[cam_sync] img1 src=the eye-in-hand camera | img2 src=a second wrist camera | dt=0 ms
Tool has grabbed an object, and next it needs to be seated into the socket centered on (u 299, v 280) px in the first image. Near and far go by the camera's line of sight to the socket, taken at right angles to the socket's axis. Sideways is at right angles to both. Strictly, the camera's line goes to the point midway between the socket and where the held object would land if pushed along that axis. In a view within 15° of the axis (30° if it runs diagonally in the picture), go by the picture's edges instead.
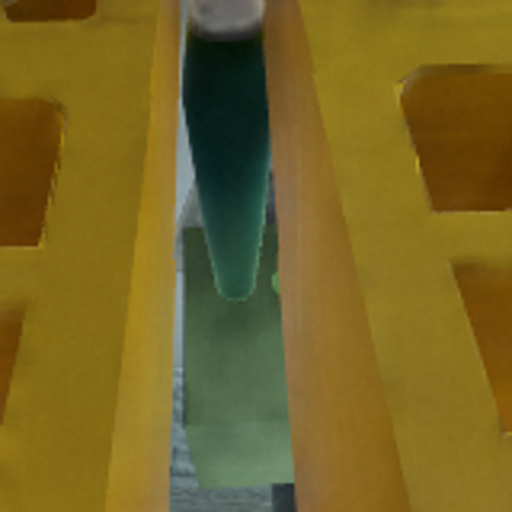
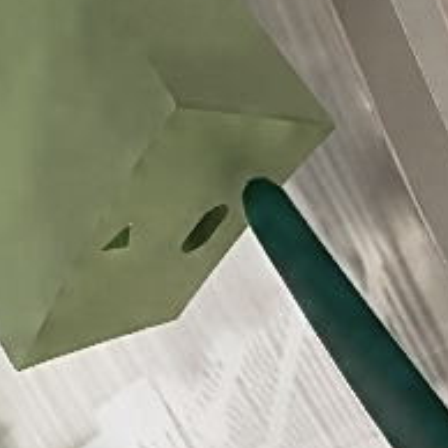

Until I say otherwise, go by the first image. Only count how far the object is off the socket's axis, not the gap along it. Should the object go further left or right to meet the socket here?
right

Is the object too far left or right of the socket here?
left

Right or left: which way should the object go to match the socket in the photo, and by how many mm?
Right, 9.2 mm

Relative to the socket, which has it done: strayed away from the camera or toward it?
toward

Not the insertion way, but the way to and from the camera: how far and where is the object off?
2.4 mm too close to the camera

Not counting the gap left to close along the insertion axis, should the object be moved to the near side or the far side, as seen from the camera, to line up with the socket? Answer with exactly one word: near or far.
far

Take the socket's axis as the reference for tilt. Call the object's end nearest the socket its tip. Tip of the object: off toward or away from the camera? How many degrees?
Away, 4.9°

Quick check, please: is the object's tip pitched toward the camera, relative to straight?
No
